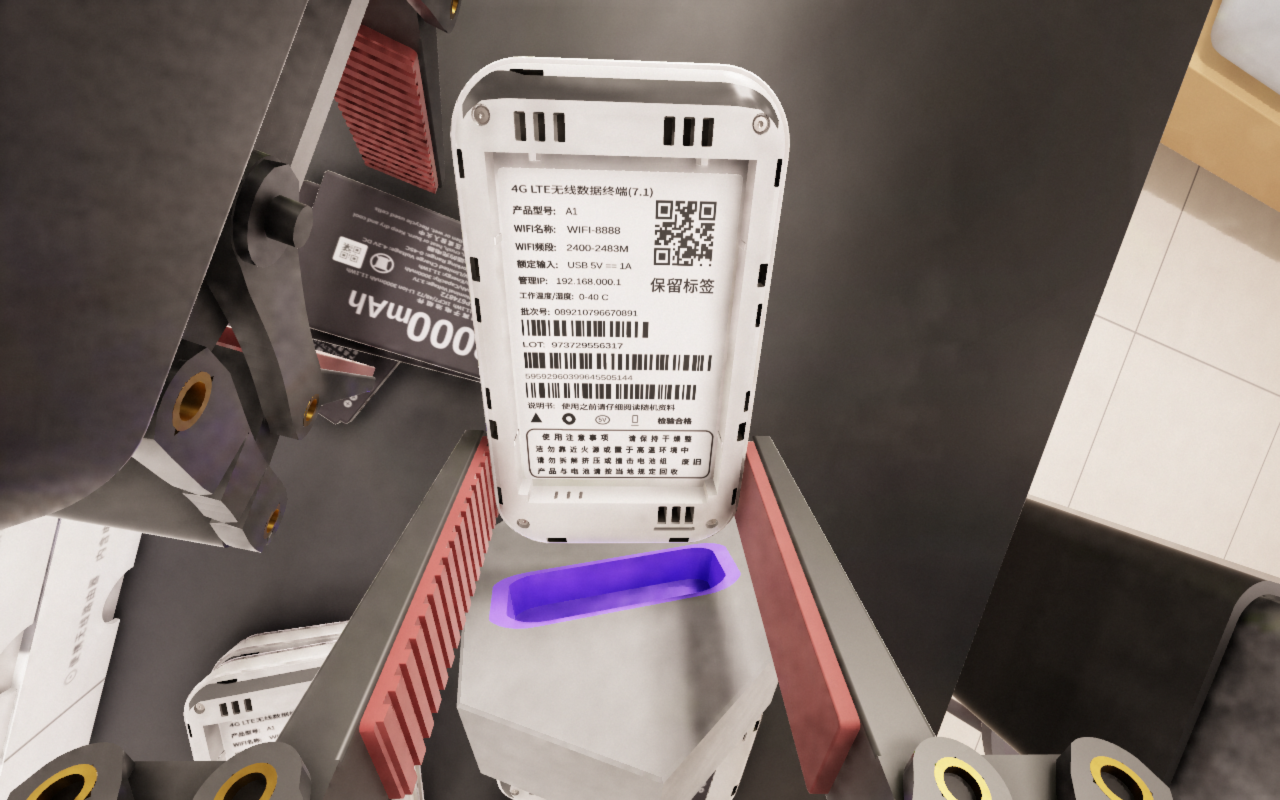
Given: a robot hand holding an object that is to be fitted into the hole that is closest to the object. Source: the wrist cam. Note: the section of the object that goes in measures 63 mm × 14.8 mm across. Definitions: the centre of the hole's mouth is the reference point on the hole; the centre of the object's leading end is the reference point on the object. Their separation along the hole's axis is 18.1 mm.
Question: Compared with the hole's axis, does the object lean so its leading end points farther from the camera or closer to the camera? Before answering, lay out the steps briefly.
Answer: If it were straight, the object would be seen about 41° from end-on
It's seen about 49° from end-on
Its tail end leans 49 - 41 = 8° farther from the camera, so its leading end points closer to the camera
Answer: Closer

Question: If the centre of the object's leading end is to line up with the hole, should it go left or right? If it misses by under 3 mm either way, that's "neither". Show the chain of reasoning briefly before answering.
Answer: Leading end at (618, 533), hole at (618, 582)
Gap along the axis ≈ 18.1 mm
Pushed straight in, it lands at (618, 574)
Its miss has a component of 0.1 px left
Scale that way ≈ 3.39 px/mm
Offset = 0.1 / 3.39 = 0.0 mm
Answer: neither

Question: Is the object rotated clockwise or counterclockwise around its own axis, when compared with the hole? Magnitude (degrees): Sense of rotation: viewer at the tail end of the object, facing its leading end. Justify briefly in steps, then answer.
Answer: Across its leading end, its midline runs from (533, 533) to (702, 533)
Matched to the hole, that would run from (532, 545) to (698, 522)
So it's rolled about 11° clockwise
Answer: Clockwise, 11°

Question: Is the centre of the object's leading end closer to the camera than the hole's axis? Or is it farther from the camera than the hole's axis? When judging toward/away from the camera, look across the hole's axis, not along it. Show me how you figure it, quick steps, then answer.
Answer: Leading end at (618, 533), hole at (618, 582)
Gap along the axis ≈ 18.1 mm
Pushed straight in, it lands at (618, 574)
Its miss has a component of 8.0 px farther from the camera
Scale that way ≈ 2.89 px/mm
Offset = 8.0 / 2.89 = 2.8 mm
Answer: Farther
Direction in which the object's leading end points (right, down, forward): [-0.03, 0.90, 0.45]
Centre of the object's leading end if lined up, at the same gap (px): (618, 541)
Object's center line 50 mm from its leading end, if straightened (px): (619, 380)
